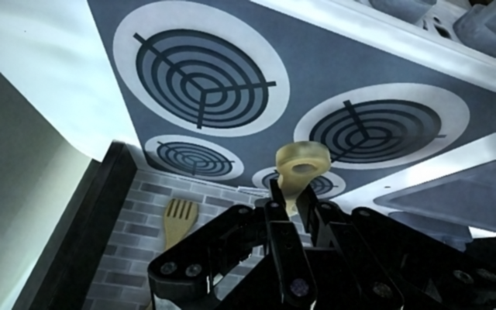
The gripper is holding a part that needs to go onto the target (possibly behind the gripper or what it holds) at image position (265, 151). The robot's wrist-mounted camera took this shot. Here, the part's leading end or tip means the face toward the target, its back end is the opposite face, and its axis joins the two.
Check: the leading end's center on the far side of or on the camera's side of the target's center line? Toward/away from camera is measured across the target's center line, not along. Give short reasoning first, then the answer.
Leading end at (286,191), target at (265,151)
Gap along the axis ≈ 43.7 mm
Pushed straight on, it lands at (289,146)
Its miss has a component of 7.6 px towards the camera
Scale that way ≈ 0.51 px/mm
Offset = 7.6 / 0.51 = 14.9 mm
Final answer: Camera's side
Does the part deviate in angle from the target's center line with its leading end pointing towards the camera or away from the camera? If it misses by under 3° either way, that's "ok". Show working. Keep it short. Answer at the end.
If it were straight, the part would be seen about 71° from end-on
It's seen about 71° from end-on
Its back end leans 71 - 71 = 0°
Final answer: ok
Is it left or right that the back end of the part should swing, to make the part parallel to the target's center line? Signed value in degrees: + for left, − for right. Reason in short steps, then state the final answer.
Leading end at (286,191)
10 mm back along its center line: (287,203)
If it were straight, that would be at (286,202)
The difference has a component of 1.5 px right
At about 1.25 px/mm, that's 1.5 / 1.25 = 1.2 mm
Its back end leans asin(1.2 / 10) = 7° that way, so its leading end points left
Final answer: 7
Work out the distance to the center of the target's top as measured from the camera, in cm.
22.1 cm
